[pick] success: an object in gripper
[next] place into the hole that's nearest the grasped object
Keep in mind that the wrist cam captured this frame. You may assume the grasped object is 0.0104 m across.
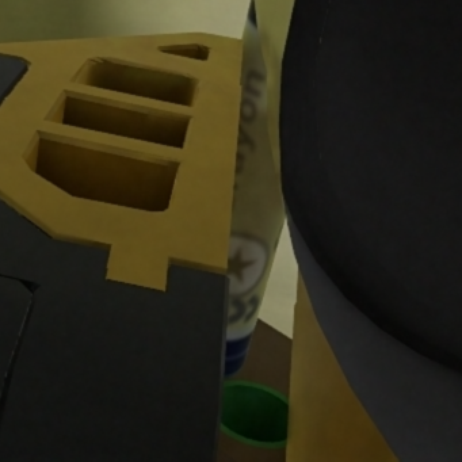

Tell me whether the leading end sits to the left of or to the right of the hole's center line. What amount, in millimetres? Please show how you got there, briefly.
Leading end at (205, 357), hole at (254, 412)
Gap along the axis ≈ 3.9 mm
Pushed straight in, it lands at (199, 381)
Its miss has a component of 60.6 px to the left
Scale that way ≈ 7.56 px/mm
Offset = 60.6 / 7.56 = 8.0 mm
So: 8.0 mm left

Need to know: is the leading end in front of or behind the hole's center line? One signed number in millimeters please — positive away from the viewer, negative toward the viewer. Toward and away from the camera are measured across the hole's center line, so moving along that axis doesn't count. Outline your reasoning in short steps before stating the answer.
Leading end at (205, 357), hole at (254, 412)
Gap along the axis ≈ 3.9 mm
Pushed straight in, it lands at (199, 381)
Its miss has a component of 13.1 px away from the viewer
Scale that way ≈ 4.25 px/mm
Offset = 13.1 / 4.25 = 3.1 mm
So: 3.1

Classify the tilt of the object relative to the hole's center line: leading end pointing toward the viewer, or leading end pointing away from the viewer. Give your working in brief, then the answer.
Leading end at (205, 357)
30 mm back along its center line: (253, 171)
If it were straight, that would be at (255, 156)
The difference has a component of 12.7 px toward the viewer
At about 2.88 px/mm, that's 12.7 / 2.88 = 4.4 mm
Its rear end leans asin(4.4 / 30) = 8° that way, so its leading end points away from the viewer
So: Away

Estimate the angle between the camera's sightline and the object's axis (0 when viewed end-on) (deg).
50

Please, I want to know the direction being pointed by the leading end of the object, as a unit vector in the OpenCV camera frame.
[-0.16, 0.88, 0.44]
